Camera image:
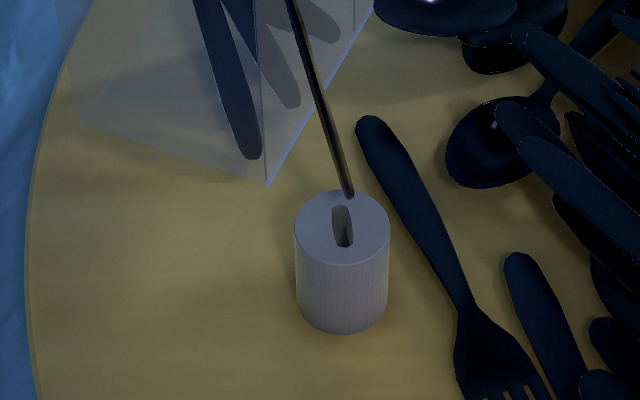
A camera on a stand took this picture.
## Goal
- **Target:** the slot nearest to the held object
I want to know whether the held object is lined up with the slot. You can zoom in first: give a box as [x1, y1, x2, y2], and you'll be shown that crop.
[250, 40, 470, 260]
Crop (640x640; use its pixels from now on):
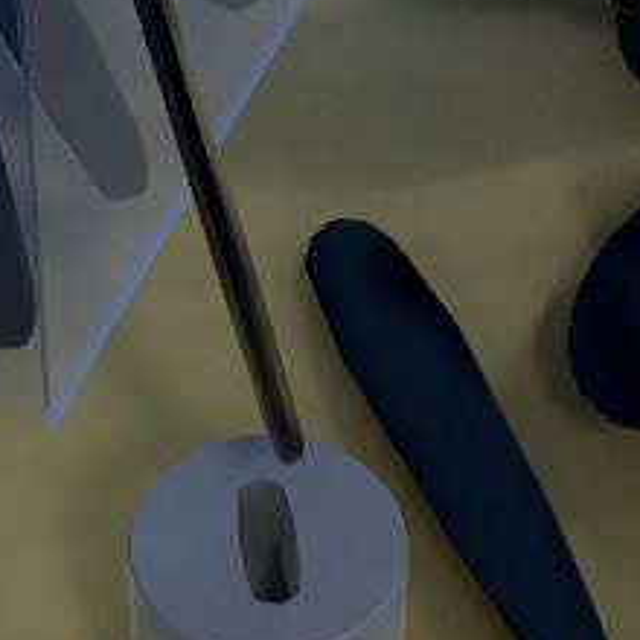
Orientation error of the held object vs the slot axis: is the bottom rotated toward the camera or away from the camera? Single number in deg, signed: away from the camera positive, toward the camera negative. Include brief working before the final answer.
If it were straight, the held object would be seen about 39° from end-on
It's seen about 39° from end-on
Its rear end leans 39 - 39 = 0°
Final answer: 0
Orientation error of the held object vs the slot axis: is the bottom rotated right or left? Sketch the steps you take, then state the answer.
Bottom at (289, 445)
50 mm back along its center line: (182, 94)
If it were straight, that would be at (292, 80)
The difference has a component of 109.9 px left
At about 11.6 px/mm, that's 109.9 / 11.6 = 9.5 mm
Its rear end leans asin(9.5 / 50) = 11° that way, so its bottom points right
Final answer: Right
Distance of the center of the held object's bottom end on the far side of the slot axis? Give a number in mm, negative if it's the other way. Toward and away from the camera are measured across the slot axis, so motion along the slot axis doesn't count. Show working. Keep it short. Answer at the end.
Bottom at (289, 445), slot at (268, 540)
Gap along the axis ≈ 13.9 mm
Pushed straight in, it lands at (289, 535)
Its miss has a component of 5.8 px away from the camera
Scale that way ≈ 8.1 px/mm
Offset = 5.8 / 8.1 = 0.7 mm
Final answer: 0.7
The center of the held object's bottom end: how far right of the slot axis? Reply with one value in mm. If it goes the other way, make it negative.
2.0
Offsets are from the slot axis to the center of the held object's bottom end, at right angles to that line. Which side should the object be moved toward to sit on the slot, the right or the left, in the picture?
left
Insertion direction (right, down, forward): [0.01, 0.63, 0.78]
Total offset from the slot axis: 2.2 mm
